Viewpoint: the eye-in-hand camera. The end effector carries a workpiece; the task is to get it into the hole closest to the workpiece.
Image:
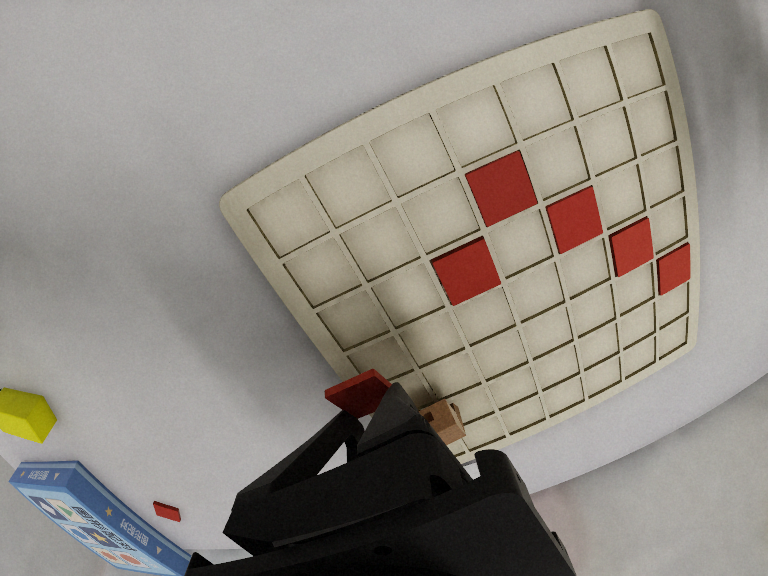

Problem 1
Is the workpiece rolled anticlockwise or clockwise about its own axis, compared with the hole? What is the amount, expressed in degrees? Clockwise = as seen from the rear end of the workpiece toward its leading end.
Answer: 6.8 degrees clockwise
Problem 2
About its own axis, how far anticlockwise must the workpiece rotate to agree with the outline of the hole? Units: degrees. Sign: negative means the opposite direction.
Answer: 6.8
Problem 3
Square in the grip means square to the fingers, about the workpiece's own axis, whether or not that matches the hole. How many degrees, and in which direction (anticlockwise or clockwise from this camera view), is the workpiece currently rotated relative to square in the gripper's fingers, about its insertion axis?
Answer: 5.6°, clockwise
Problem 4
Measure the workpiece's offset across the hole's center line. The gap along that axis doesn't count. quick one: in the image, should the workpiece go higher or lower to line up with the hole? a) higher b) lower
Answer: b
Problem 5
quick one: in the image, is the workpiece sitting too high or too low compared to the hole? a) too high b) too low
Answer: a
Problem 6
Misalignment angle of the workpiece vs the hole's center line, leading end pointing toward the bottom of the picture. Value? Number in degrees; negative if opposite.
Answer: 4.0
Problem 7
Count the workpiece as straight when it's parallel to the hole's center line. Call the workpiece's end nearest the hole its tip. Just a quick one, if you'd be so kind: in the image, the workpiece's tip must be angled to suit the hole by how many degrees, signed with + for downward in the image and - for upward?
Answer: -4.0°
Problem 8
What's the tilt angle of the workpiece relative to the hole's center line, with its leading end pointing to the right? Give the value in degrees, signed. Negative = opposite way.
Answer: 7.0
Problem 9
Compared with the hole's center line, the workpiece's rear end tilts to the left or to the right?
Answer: left
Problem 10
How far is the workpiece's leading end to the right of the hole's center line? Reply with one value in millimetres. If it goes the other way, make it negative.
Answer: -5.1
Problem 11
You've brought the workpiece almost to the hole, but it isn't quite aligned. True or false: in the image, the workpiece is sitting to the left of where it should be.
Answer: True
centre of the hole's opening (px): (409,426)
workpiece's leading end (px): (379,406)
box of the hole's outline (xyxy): [385, 411, 434, 441]
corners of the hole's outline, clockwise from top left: (385,432), (430,411), (434,419), (388,441)
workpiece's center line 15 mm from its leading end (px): (361,393)
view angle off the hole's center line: 25.9 degrees
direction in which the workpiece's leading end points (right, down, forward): [0.50, 0.59, 0.63]
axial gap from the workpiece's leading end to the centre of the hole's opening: 28.3 mm
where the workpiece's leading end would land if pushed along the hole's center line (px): (400,423)
